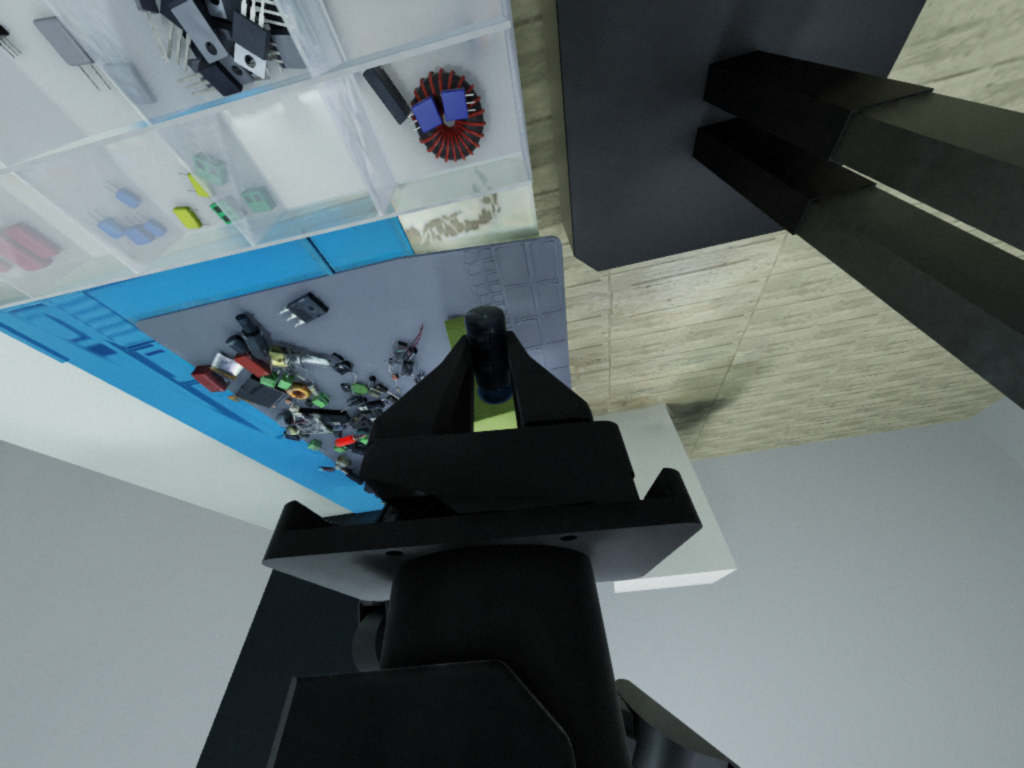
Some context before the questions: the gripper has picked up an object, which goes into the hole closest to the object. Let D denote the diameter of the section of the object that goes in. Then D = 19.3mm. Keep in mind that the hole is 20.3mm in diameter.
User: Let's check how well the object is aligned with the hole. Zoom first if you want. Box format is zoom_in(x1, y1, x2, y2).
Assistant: zoom_in(420, 320, 610, 510)
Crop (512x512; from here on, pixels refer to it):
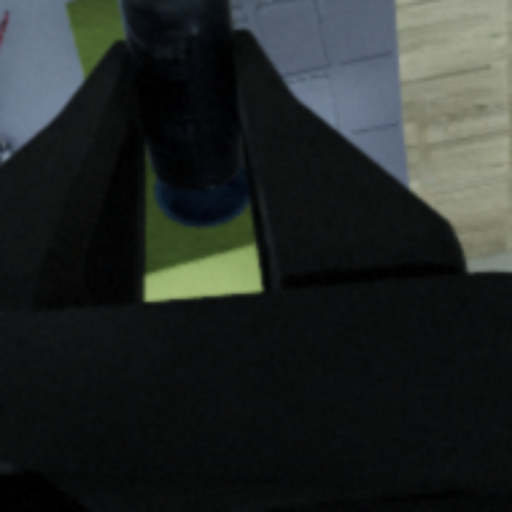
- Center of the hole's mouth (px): (204, 186)
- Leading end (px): (199, 165)
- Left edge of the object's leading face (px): (152, 172)
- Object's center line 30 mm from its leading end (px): (178, 35)
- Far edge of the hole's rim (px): (199, 152)
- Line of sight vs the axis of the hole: 39 degrees
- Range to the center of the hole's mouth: 19.6 cm
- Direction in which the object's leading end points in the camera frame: [0.08, 0.76, 0.64]
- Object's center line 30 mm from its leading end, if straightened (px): (182, 54)
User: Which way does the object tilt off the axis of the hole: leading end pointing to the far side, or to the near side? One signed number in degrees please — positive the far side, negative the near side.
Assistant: -11
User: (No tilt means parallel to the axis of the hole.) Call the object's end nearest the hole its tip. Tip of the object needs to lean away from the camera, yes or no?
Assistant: Yes
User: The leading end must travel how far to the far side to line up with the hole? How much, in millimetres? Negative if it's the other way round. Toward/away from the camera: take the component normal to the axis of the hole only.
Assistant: 10.7
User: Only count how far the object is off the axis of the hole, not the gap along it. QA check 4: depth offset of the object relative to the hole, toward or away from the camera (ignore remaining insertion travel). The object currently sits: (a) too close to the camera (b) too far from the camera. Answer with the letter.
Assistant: a
